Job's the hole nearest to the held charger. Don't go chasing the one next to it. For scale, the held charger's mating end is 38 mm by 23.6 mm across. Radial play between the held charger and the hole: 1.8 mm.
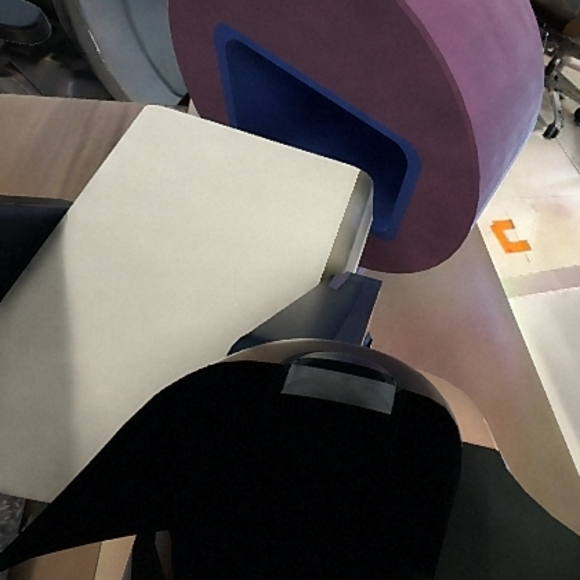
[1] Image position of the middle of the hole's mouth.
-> (312, 146)

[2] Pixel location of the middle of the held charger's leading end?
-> (276, 170)

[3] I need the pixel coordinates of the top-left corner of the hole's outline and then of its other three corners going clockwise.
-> (221, 29), (413, 150), (383, 238), (240, 143)

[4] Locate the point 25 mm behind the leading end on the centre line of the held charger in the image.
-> (212, 301)

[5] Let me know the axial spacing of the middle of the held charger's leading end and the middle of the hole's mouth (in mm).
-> 9.4

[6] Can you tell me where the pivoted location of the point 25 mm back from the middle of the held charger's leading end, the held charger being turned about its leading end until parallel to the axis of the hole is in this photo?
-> (140, 261)

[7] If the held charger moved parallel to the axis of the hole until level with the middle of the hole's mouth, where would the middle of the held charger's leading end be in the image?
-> (311, 147)

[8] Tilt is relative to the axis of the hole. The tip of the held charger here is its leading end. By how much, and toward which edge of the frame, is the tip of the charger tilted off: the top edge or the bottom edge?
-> 26° toward the top edge

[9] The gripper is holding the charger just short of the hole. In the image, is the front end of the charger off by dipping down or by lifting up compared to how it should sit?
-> up

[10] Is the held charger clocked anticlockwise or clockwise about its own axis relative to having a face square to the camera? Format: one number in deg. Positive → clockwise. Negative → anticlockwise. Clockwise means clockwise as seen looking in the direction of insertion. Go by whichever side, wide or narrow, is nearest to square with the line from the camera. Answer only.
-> -23

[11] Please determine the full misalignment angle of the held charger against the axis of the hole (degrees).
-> 26
